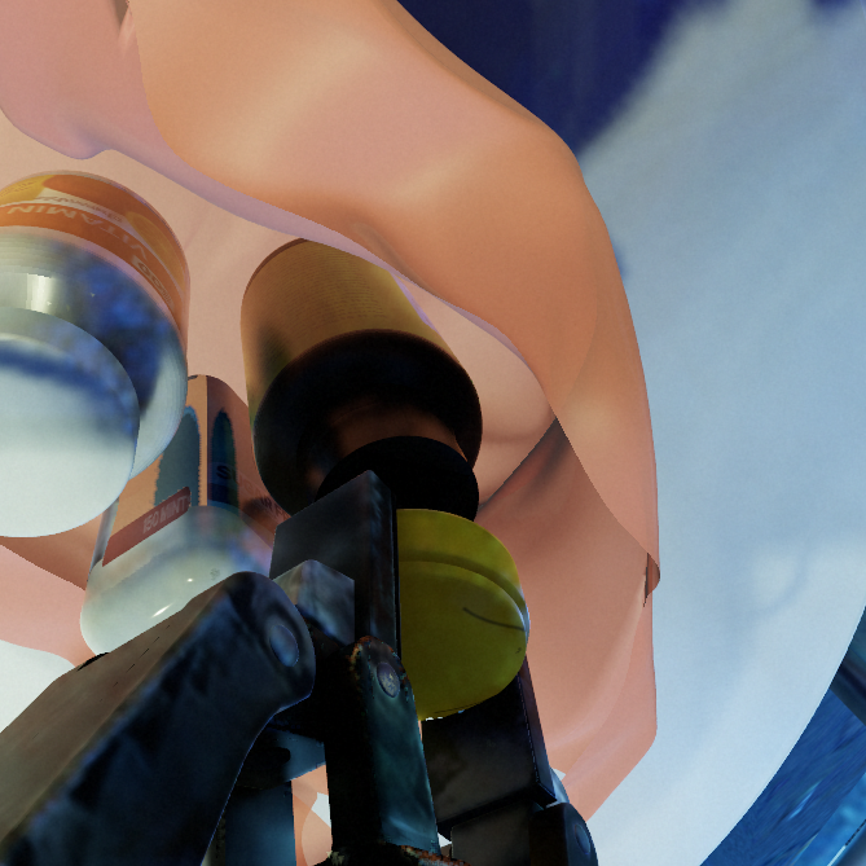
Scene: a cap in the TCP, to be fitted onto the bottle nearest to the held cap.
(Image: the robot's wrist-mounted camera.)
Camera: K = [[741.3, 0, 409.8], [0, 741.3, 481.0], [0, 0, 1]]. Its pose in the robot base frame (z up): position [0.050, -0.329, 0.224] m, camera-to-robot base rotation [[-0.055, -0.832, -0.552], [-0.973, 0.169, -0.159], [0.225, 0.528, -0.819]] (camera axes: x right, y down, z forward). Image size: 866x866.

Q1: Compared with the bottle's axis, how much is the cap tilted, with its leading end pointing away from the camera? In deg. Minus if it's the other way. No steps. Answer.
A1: -2
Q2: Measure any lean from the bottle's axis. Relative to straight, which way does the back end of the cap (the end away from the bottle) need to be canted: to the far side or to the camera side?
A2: Camera side
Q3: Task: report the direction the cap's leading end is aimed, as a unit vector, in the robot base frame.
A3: [0.08, -0.20, -0.98]
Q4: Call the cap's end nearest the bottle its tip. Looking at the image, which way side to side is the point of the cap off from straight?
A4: Right
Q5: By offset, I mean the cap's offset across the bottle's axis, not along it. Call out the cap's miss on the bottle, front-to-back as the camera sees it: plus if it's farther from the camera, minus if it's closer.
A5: +11.7 mm
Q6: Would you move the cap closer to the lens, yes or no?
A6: Yes
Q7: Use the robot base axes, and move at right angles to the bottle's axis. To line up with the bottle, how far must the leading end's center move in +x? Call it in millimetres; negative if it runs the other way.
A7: +12.1
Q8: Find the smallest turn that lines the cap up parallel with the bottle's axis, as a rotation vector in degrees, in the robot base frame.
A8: [12, 5, 0]
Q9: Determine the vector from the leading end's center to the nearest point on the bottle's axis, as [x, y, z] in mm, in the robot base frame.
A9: [12.1, -0.3, 0.0]
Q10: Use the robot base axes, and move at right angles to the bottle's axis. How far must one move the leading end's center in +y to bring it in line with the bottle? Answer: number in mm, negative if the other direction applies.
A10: -0.3
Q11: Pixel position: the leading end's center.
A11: (410, 591)
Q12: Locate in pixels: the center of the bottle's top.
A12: (397, 510)
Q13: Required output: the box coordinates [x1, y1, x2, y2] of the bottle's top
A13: [312, 435, 478, 577]
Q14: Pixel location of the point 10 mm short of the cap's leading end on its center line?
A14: (411, 633)
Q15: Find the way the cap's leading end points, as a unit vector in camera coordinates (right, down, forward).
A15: [-0.03, -0.62, 0.79]
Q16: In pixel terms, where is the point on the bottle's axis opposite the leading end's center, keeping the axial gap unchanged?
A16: (408, 539)
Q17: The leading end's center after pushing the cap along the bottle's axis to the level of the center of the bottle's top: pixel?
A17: (399, 561)
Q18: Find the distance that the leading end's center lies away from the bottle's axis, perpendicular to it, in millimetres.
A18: 12.1
